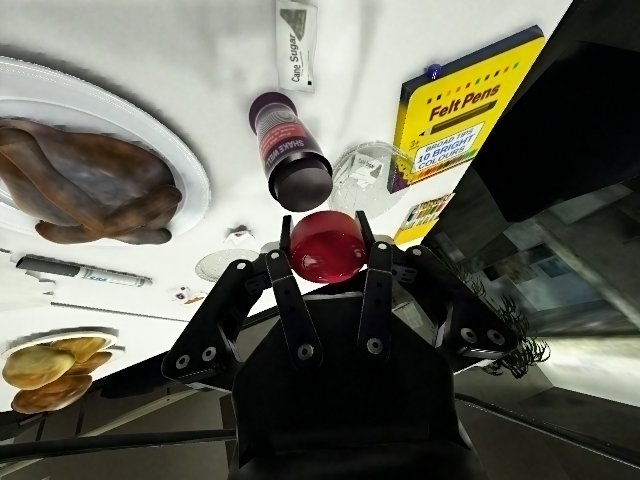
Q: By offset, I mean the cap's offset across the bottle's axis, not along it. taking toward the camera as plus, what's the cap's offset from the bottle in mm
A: -15.5 mm
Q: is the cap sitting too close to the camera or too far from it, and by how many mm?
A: too far from the camera, 15.5 mm
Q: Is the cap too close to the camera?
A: No.
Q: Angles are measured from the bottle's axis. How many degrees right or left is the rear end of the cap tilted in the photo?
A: 11° left.
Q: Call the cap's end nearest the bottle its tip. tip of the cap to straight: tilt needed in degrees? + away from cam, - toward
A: -20°
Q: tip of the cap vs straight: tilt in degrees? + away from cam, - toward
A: +20°
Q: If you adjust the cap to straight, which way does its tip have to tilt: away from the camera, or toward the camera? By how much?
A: Toward the camera, 20 degrees
